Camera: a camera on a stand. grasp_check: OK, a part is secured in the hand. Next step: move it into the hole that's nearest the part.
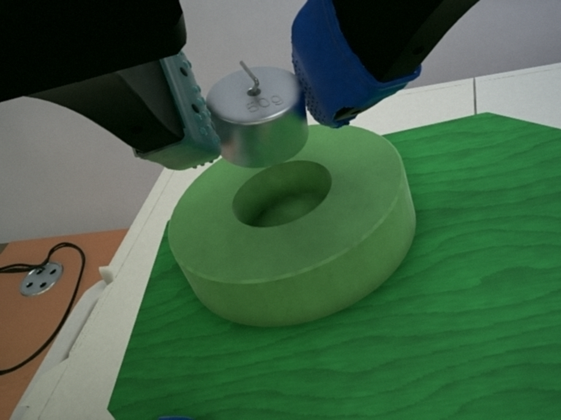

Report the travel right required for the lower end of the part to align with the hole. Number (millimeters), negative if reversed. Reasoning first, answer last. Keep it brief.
Bottom at x=262, y=138, hole at x=281, y=192
Gap along the axis ≈ 16.9 mm
Pushed straight in, it lands at x=282, y=188
Its miss has a component of 2.2 px right
Scale that way ≈ 3.6 px/mm
Offset = 2.2 / 3.6 = 0.6 mm
Answer: -0.6

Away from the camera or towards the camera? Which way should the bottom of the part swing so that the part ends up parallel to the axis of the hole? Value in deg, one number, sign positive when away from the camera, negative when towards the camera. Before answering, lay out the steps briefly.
If it were straight, the part would be seen about 61° from end-on
It's seen about 52° from end-on
Its upper end leans 61 - 52 = 9° towards the camera, so its bottom points away from the camera
Answer: -9

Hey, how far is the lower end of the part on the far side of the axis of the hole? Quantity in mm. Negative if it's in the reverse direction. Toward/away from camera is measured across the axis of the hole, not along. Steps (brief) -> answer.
Bottom at x=262, y=138, hole at x=281, y=192
Gap along the axis ≈ 16.9 mm
Pushed straight in, it lands at x=282, y=188
Its miss has a component of 3.0 px away from the camera
Scale that way ≈ 2.01 px/mm
Offset = 3.0 / 2.01 = 1.5 mm
Answer: 1.5

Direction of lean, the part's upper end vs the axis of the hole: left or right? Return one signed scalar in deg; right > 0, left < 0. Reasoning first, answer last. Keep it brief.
Bottom at x=262, y=138
20 mm back along its center line: x=250, y=73
If it were straight, that would be at x=236, y=72
The difference has a component of 12.6 px right
At about 4.12 px/mm, that's 12.6 / 4.12 = 3.1 mm
Its upper end leans asin(3.1 / 20) = 9° that way, so its bottom points left
Answer: 9

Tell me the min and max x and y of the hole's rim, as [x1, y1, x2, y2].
[232, 160, 331, 227]

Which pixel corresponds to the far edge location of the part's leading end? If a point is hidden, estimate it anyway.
x=253, y=112

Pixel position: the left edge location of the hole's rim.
x=232, y=211

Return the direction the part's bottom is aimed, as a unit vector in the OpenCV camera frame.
[0.12, 0.70, 0.70]
